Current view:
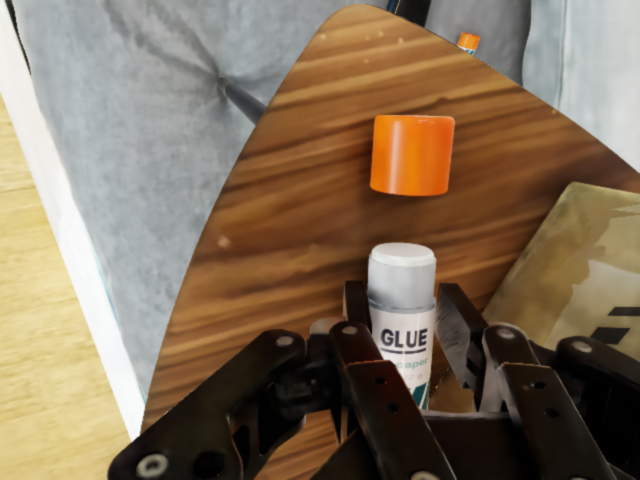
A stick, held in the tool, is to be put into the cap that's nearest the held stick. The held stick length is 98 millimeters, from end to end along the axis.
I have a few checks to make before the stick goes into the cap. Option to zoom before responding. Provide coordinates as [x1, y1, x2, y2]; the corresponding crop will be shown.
[310, 130, 590, 410]
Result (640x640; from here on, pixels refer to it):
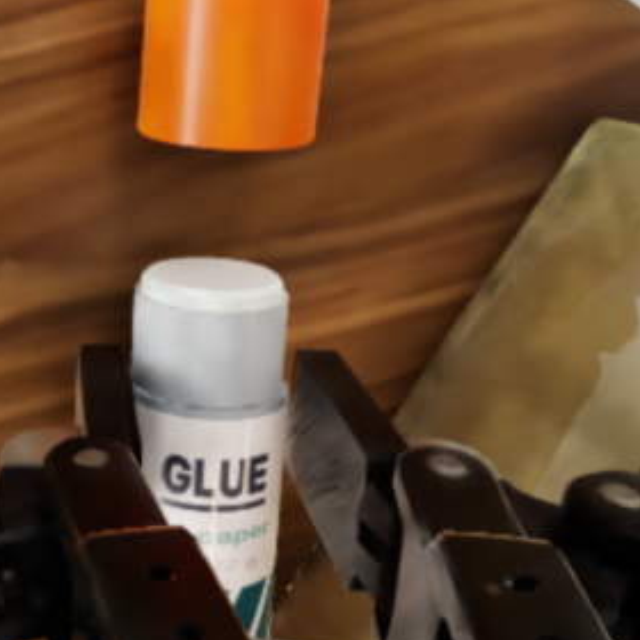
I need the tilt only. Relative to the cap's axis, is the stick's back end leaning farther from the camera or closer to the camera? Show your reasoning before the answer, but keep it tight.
Leading end at (211, 271)
30 mm back along its center line: (202, 444)
If it were straight, that would be at (198, 440)
The difference has a component of 4.0 px closer to the camera
At about 2.72 px/mm, that's 4.0 / 2.72 = 1.5 mm
Its back end leans asin(1.5 / 30) = 3° that way, so its leading end points farther from the camera
So: closer
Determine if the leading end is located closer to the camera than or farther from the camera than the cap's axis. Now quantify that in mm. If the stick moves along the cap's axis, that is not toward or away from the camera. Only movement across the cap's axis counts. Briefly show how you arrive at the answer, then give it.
Leading end at (211, 271), cap at (224, 133)
Gap along the axis ≈ 21.8 mm
Pushed straight in, it lands at (222, 137)
Its miss has a component of 3.7 px closer to the camera
Scale that way ≈ 1.09 px/mm
Offset = 3.7 / 1.09 = 3.4 mm
So: closer, 3.4 mm
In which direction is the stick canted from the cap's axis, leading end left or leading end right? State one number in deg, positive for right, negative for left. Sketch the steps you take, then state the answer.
Leading end at (211, 271)
30 mm back along its center line: (202, 444)
If it were straight, that would be at (198, 440)
The difference has a component of 4.7 px right
At about 6.05 px/mm, that's 4.7 / 6.05 = 0.8 mm
Its back end leans asin(0.8 / 30) = 2° that way, so its leading end points left
So: -2
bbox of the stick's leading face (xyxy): [142, 255, 283, 291]
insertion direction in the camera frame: [0.02, -0.96, -0.29]
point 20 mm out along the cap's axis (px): (214, 255)
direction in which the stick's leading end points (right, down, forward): [0.01, -0.97, -0.24]
